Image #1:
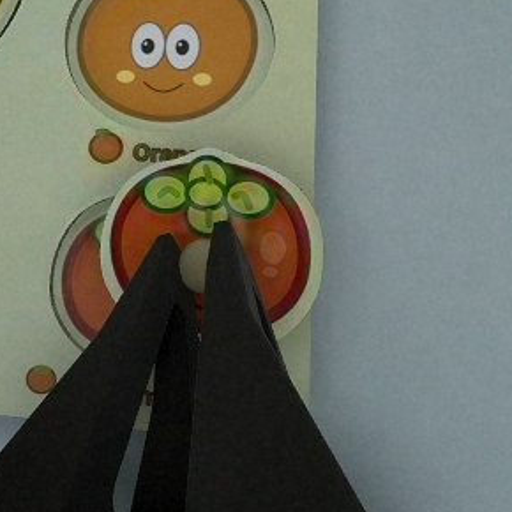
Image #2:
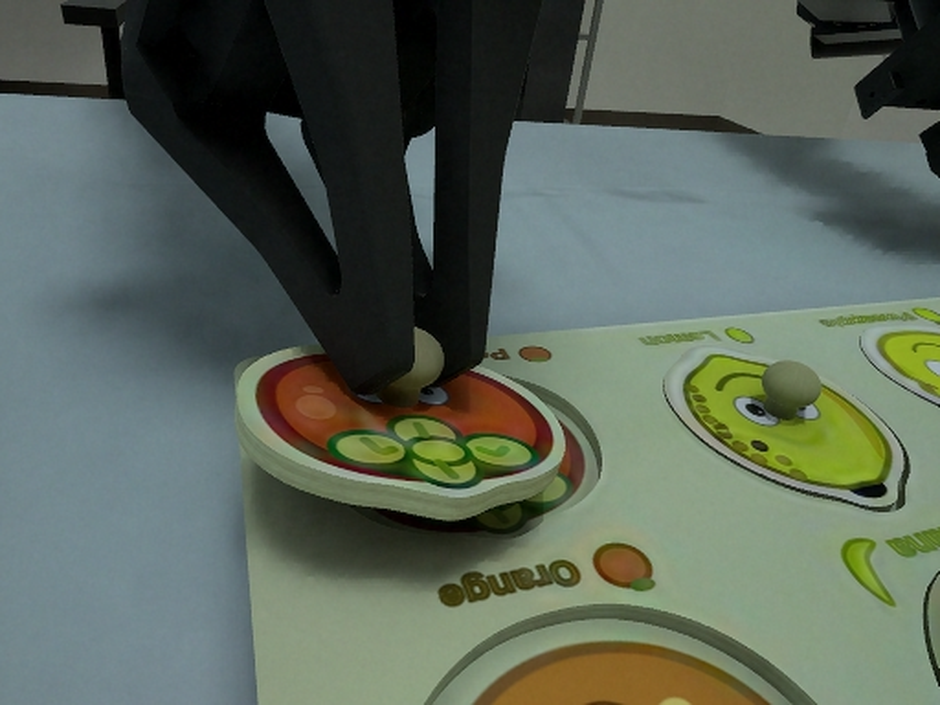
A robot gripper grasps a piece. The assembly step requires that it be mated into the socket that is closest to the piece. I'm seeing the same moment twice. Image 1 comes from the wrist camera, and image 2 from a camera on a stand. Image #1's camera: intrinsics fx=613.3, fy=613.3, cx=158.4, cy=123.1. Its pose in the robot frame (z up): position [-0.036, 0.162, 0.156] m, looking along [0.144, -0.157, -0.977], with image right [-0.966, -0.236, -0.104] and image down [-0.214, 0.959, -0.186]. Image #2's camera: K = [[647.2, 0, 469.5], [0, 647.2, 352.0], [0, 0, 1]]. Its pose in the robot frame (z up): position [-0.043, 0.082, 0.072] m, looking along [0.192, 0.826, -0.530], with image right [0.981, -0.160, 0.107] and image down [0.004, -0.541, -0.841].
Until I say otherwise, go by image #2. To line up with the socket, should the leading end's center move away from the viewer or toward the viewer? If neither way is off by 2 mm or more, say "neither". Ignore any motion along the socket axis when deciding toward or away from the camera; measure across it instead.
away
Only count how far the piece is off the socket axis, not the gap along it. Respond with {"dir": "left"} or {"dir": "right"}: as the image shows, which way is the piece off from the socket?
{"dir": "left"}
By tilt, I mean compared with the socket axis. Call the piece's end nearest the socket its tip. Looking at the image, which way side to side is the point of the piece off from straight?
Left
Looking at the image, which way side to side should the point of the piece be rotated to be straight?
Right
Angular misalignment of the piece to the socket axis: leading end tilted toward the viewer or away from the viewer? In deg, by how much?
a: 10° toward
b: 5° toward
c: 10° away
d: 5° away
a
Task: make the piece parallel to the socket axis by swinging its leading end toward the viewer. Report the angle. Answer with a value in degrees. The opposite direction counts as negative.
-10
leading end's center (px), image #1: (208, 247)
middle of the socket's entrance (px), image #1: (152, 281)
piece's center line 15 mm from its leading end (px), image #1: (193, 256)
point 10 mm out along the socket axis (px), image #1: (147, 283)
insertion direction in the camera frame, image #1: [0.10, 0.19, 0.98]
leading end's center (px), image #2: (406, 425)
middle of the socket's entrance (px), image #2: (463, 440)
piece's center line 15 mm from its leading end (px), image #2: (426, 342)
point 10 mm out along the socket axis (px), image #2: (469, 399)
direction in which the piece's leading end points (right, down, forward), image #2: [-0.24, 0.90, 0.36]
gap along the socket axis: 13.9 mm
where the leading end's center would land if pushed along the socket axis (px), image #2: (402, 487)
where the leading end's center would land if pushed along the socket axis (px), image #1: (210, 247)
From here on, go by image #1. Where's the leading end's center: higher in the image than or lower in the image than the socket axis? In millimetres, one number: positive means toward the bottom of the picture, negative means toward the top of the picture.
-8.8
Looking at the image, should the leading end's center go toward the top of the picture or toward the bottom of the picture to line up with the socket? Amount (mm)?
down, 8.8 mm
